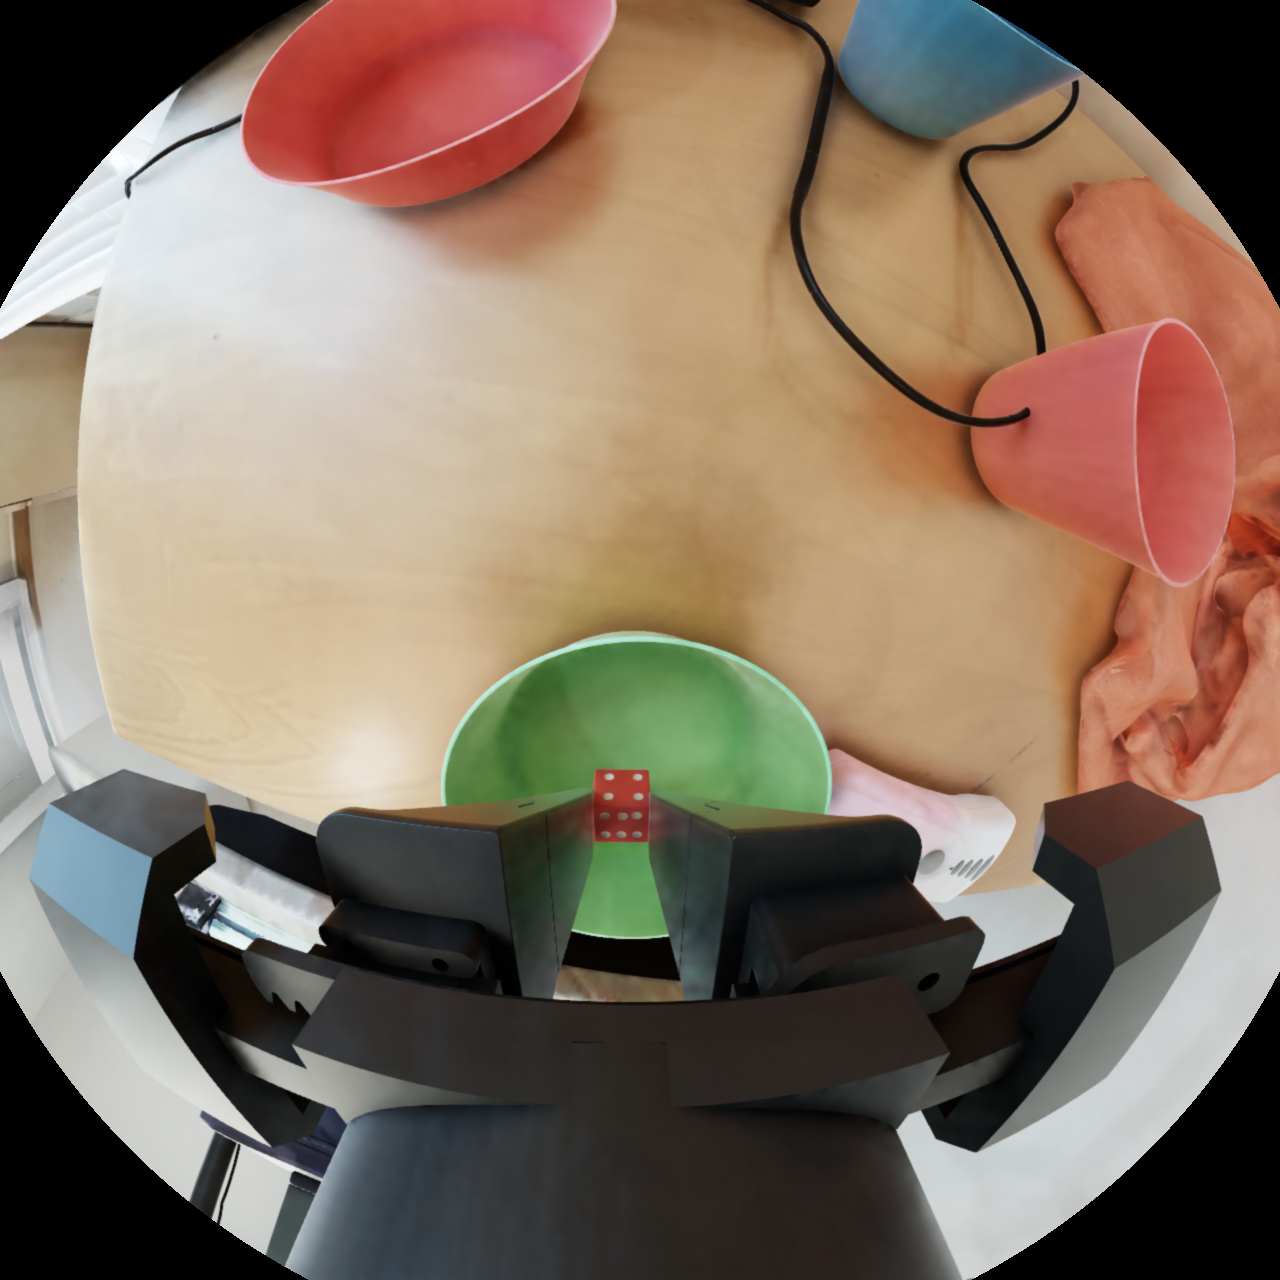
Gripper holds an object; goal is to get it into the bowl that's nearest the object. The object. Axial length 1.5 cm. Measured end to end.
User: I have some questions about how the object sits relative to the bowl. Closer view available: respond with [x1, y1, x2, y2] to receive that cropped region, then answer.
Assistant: [110, 300, 840, 1030]
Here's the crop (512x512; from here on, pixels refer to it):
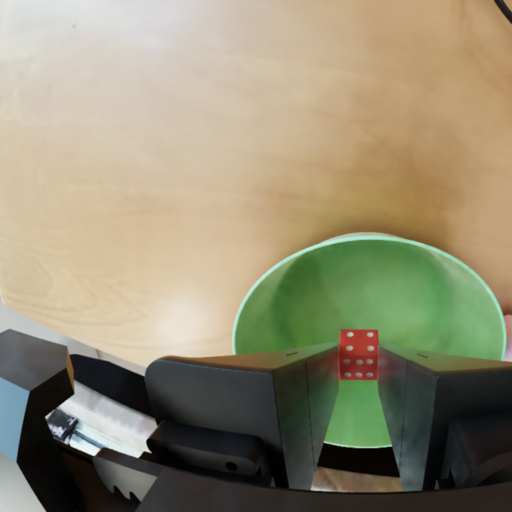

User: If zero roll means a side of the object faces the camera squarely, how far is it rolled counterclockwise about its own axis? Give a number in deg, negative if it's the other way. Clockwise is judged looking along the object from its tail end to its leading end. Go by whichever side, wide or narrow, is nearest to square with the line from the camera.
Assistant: 0.6

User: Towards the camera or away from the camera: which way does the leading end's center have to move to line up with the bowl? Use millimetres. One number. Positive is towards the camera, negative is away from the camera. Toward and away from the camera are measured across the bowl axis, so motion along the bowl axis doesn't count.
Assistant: -16

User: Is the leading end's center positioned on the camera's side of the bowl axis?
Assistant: Yes

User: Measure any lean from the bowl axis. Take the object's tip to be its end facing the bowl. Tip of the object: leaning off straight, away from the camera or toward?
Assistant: Toward

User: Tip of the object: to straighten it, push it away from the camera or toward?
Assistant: Away

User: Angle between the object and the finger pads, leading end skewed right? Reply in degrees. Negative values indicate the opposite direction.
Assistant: -0.3

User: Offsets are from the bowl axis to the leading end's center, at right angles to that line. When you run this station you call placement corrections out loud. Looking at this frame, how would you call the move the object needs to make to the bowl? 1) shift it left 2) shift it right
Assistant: 2

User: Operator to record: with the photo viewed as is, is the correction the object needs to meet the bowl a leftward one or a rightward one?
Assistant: Rightward

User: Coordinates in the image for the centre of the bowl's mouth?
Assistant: (370, 367)

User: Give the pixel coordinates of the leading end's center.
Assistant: (358, 341)

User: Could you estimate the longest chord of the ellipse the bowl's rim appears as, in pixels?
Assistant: 268

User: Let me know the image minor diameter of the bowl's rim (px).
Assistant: 205

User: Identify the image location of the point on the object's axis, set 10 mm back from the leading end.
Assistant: (358, 359)

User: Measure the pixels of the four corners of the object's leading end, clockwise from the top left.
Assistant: (339, 327), (378, 328), (377, 354), (340, 354)

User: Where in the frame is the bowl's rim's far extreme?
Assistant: (371, 446)

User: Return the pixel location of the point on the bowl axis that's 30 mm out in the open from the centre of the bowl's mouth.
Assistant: (373, 421)

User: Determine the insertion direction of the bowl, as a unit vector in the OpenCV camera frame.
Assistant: [-0.03, -0.35, 0.93]

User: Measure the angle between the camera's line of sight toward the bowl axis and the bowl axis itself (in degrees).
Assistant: 42.0

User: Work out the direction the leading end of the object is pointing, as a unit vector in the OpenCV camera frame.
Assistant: [-0.02, -0.44, 0.90]

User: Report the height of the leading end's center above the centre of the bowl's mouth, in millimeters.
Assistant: 2

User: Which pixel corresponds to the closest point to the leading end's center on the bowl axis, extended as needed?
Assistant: (370, 370)

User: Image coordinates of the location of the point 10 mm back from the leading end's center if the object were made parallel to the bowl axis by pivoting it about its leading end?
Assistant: (358, 357)

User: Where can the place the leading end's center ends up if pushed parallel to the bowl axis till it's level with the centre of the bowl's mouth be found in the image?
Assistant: (358, 339)
